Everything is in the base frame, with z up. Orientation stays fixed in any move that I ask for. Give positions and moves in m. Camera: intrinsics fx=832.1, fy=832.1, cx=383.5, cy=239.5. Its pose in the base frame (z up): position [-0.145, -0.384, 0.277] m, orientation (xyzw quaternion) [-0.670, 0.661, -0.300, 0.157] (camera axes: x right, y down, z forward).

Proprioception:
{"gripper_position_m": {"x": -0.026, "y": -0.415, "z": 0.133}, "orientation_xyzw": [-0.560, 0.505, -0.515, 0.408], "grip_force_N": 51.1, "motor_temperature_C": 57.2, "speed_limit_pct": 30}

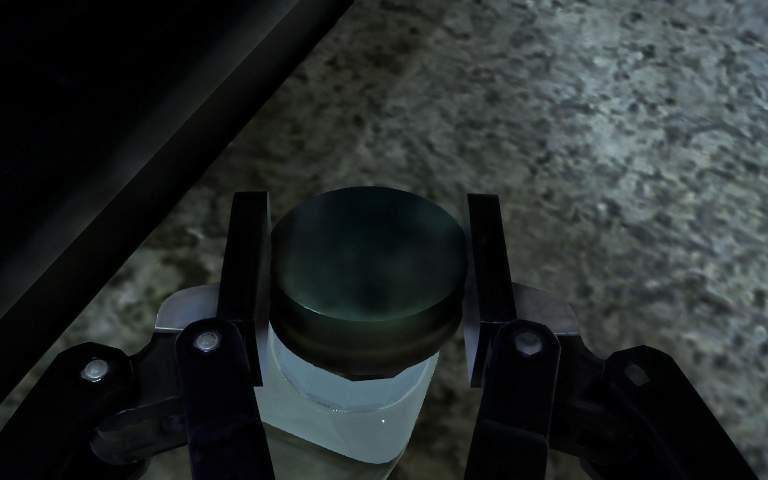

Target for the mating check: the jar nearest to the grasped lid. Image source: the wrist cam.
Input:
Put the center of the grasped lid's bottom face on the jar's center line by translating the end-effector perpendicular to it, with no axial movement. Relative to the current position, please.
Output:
{"x": 0.003, "y": 0.000, "z": 0.000}

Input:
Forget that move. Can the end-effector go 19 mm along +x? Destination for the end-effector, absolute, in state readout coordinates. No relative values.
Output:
{"x": -0.007, "y": -0.415, "z": 0.133}
